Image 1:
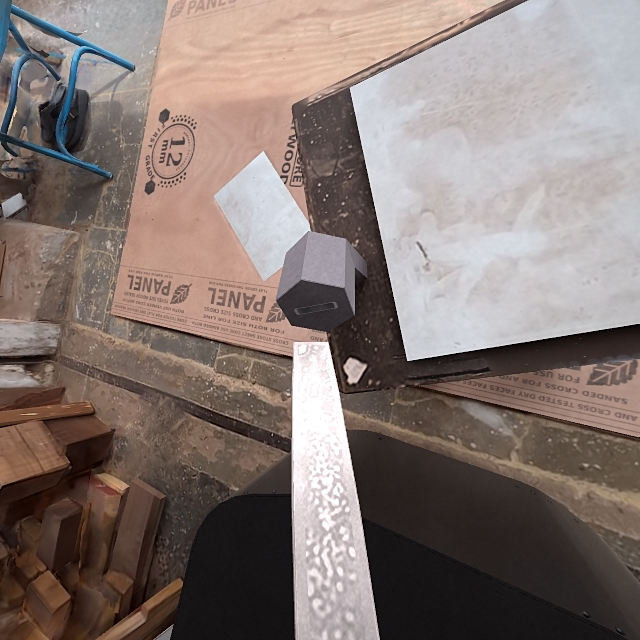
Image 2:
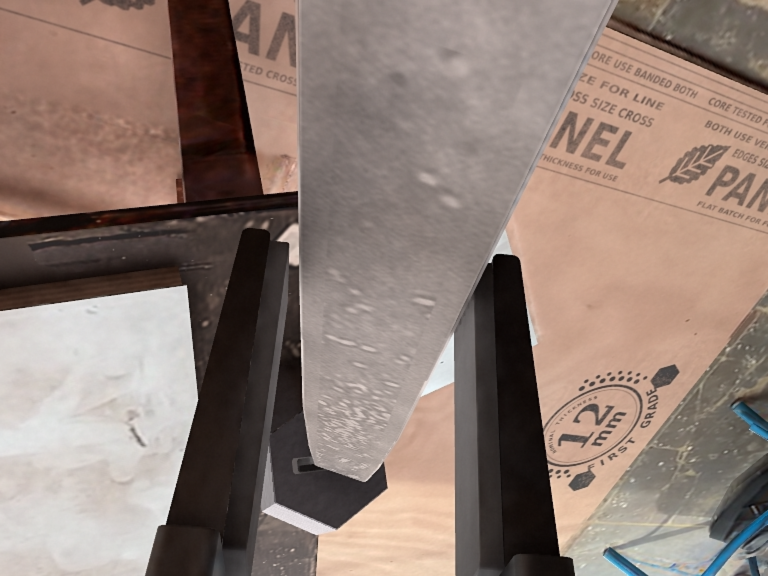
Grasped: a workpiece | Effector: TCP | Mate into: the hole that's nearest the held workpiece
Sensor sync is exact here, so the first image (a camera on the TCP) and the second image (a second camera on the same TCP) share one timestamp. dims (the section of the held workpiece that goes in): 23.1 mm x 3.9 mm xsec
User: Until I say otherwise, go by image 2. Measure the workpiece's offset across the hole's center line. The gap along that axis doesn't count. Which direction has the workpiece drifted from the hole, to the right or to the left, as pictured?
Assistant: It has drifted to the left.
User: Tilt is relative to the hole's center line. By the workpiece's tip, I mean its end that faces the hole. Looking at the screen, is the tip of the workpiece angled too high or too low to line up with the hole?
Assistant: Too low
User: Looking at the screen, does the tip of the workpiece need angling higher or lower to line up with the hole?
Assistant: Higher
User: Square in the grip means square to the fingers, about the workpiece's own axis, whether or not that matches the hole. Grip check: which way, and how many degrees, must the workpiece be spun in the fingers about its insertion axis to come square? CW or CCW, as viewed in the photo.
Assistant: CCW 14°
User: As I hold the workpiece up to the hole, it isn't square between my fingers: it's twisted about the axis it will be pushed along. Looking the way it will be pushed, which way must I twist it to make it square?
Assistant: Counterclockwise
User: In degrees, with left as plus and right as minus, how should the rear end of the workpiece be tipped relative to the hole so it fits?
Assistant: -9°
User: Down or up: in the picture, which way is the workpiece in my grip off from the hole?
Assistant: down
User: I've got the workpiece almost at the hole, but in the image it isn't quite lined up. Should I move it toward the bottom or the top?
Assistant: top
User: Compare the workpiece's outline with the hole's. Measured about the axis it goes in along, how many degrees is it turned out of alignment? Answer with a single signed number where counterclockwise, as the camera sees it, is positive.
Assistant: -27 degrees
